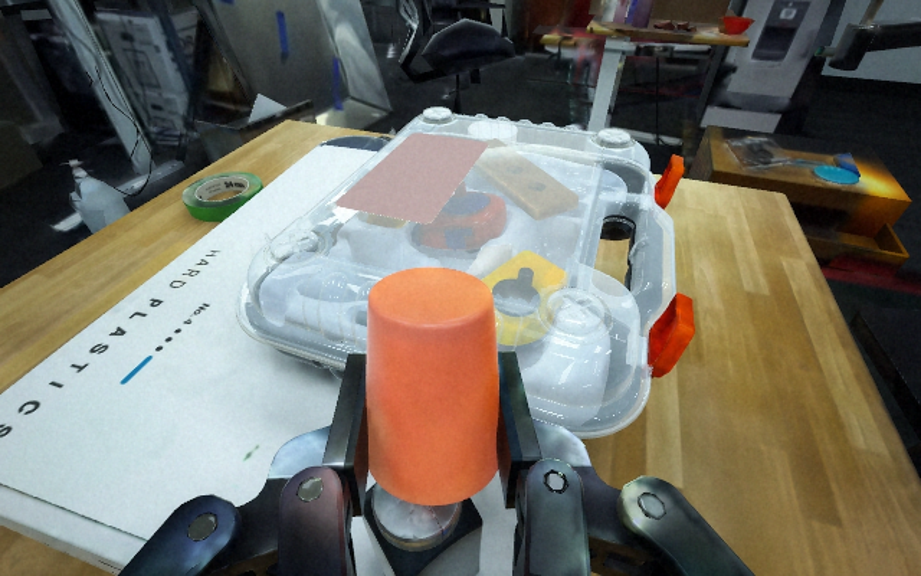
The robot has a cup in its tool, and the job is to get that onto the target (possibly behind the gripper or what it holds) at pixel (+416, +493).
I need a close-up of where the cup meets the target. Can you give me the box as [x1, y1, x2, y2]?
[240, 246, 570, 576]
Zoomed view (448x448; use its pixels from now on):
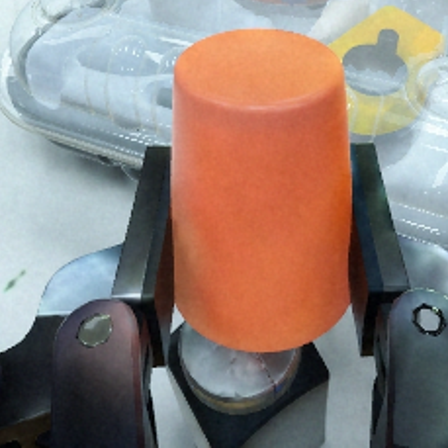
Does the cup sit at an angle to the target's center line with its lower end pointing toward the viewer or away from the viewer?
toward
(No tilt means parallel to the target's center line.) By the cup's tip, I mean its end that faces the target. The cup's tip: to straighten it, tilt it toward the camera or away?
Away, by 14°.
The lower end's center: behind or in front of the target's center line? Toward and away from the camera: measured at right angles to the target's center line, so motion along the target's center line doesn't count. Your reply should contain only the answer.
behind
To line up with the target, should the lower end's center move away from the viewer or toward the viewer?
toward
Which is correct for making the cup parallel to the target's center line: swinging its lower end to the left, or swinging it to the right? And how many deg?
right, 3 deg
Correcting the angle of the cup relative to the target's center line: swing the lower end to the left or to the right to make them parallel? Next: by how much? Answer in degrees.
right, 3 deg
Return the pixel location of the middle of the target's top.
[238, 335]
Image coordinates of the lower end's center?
[263, 270]
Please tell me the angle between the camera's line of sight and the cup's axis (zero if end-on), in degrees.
42 deg
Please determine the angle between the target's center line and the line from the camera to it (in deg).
23 deg
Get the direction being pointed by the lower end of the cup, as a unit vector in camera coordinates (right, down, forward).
[-0.01, 0.88, 0.47]
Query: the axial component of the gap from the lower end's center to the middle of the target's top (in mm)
28.6 mm
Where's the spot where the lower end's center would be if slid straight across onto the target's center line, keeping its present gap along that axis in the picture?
[230, 279]
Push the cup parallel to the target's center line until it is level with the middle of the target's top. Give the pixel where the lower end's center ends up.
[267, 326]
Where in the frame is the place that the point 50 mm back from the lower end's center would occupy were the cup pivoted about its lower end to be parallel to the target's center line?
[253, 116]
